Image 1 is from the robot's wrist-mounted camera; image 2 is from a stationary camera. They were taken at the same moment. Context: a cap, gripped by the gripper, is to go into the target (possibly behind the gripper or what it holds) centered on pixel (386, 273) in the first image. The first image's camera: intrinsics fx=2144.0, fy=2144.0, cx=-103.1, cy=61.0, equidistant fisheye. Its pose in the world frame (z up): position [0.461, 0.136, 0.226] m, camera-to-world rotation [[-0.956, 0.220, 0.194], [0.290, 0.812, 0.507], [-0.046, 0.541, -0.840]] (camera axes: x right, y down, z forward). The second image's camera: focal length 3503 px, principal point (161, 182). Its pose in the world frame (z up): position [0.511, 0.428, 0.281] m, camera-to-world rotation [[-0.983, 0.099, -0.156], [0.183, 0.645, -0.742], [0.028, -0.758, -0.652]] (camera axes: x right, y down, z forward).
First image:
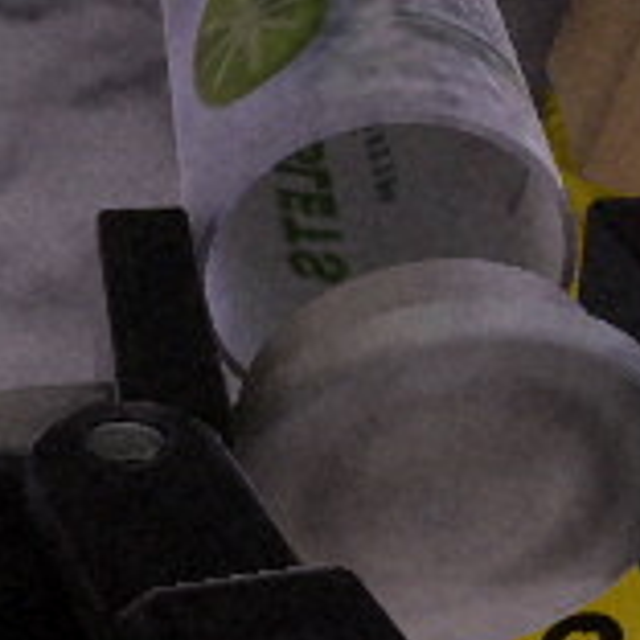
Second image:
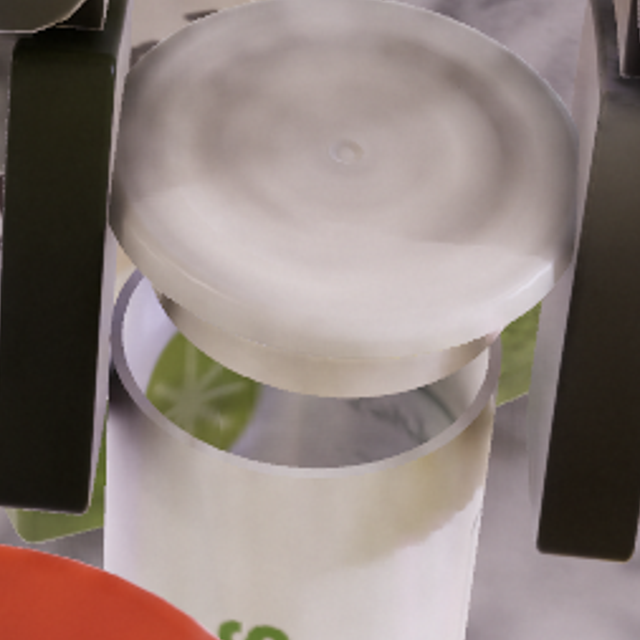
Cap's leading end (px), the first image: (422, 399)
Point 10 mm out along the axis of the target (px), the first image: (404, 359)
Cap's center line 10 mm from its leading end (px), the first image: (445, 501)
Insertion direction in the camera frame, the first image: [0.05, -0.54, 0.84]
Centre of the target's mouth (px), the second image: (305, 338)
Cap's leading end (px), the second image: (332, 258)
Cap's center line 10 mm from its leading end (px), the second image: (344, 160)
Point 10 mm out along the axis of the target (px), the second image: (312, 239)
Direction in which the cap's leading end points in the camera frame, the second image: [-0.05, 0.71, 0.70]
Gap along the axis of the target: 11.0 mm
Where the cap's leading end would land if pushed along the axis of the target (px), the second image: (323, 367)
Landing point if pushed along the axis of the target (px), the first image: (401, 304)
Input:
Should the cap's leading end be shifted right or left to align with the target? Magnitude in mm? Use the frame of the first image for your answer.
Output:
Left, 0.6 mm
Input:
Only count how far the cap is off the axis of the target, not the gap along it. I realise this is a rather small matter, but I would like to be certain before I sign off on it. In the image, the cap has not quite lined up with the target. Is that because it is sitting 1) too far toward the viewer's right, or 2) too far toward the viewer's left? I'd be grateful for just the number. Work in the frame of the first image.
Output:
1
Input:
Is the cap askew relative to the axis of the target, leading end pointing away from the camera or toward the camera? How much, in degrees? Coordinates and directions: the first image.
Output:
Toward, 4°
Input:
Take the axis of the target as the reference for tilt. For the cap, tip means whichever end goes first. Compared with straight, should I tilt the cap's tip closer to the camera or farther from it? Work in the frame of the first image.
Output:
Farther from the camera.
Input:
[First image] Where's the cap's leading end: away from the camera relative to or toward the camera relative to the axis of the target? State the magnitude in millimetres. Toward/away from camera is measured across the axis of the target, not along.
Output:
Away, 3.3 mm
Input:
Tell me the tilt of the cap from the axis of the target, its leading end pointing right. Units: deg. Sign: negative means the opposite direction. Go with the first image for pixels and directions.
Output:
-1
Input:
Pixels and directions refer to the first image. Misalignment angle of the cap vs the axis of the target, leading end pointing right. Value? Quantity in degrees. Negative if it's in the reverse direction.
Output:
-1
